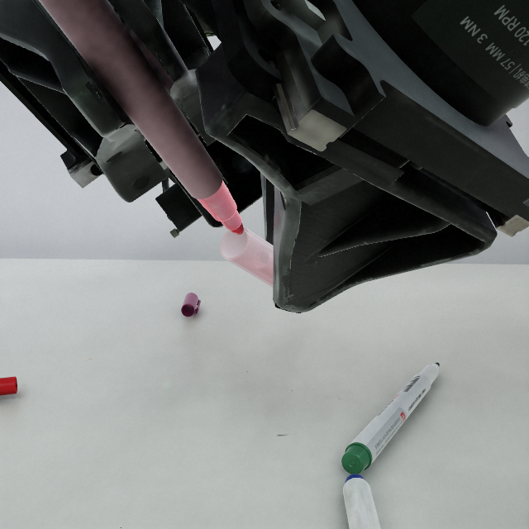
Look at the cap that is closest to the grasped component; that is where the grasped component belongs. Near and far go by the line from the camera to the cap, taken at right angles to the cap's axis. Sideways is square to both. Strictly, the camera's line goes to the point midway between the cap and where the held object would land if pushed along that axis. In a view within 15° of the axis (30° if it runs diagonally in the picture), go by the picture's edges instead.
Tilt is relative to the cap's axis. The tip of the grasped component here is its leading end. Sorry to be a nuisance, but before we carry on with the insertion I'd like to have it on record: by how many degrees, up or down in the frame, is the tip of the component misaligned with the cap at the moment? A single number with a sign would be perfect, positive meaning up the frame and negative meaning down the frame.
-14°

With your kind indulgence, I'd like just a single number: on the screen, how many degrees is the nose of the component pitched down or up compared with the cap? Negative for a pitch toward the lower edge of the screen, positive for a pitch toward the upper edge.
-14°

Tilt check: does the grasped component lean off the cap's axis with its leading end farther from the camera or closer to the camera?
farther

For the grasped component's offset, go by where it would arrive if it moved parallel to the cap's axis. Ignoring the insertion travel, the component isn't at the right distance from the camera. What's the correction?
Move it farther from the camera.

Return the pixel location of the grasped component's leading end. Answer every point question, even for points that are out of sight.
[241, 232]

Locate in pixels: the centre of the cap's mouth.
[234, 242]

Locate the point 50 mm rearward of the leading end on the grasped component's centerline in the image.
[167, 129]

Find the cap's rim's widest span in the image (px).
32 px

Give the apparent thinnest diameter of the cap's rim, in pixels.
23 px

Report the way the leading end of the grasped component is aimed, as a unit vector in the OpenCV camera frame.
[0.37, 0.51, 0.78]

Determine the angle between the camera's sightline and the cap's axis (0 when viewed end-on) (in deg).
45°

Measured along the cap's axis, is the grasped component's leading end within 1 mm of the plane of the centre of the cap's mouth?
yes

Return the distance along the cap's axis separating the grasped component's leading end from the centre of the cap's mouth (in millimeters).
1 mm

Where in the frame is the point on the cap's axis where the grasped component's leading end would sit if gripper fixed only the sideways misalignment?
[232, 241]

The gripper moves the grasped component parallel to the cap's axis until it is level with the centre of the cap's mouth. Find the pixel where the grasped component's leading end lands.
[242, 233]

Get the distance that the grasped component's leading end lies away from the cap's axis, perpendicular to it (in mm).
4 mm
